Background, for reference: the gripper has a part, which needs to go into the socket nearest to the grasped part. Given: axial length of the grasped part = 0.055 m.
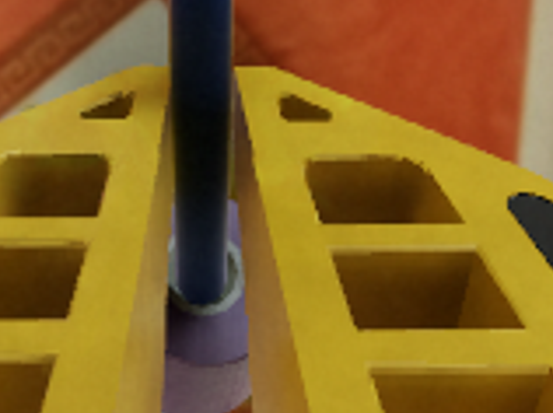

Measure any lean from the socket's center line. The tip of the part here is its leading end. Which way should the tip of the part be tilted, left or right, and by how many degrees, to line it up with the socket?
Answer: Left, 7 degrees

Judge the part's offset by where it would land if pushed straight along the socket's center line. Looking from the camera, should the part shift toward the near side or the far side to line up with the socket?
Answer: Far side

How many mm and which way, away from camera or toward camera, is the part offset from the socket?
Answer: 2 mm toward the camera.

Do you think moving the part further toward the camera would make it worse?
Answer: Yes
